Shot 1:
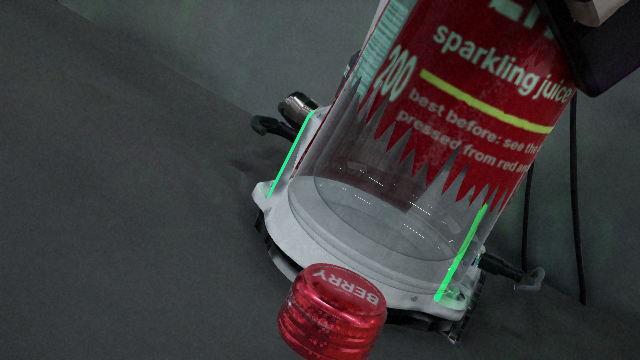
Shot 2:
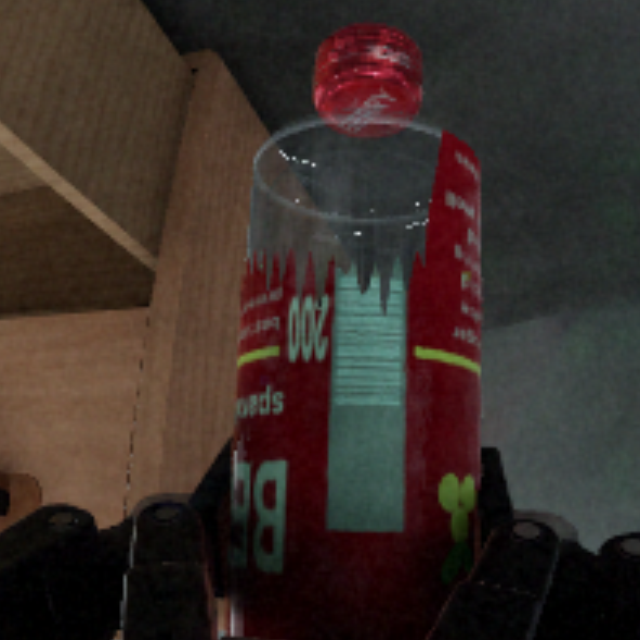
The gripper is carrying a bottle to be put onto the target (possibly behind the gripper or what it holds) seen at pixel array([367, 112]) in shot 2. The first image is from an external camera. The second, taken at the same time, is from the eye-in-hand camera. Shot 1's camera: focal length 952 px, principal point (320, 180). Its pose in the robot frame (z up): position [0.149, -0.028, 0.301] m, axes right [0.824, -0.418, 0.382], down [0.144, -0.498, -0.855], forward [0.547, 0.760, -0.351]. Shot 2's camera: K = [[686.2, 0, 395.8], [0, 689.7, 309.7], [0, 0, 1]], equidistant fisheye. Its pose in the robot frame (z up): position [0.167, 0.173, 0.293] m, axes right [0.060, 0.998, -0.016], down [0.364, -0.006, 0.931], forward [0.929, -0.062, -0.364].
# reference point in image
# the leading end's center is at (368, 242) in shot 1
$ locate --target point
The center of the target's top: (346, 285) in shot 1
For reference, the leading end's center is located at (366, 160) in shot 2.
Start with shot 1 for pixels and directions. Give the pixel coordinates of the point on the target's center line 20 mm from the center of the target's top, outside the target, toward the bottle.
(375, 225)
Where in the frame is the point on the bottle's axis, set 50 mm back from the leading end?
(459, 83)
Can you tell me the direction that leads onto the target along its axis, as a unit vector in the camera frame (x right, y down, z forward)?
[-0.38, 0.86, 0.35]
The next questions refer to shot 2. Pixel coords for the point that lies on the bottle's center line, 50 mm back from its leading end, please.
(358, 366)
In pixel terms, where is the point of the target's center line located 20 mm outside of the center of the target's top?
(363, 179)
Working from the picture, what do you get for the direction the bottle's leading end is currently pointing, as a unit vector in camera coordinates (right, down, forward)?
[0.02, -0.96, 0.29]
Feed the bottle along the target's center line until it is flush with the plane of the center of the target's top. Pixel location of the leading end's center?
(368, 113)
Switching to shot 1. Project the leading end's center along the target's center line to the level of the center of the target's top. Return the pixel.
(348, 285)
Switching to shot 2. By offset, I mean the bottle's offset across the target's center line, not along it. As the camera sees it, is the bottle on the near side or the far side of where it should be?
the far side
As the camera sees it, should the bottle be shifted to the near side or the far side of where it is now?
the near side
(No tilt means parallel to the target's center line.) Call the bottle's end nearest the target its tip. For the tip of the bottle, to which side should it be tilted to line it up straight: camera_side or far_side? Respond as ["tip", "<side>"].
["tip", "far_side"]
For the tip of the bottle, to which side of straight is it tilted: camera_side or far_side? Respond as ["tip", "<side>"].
["tip", "camera_side"]
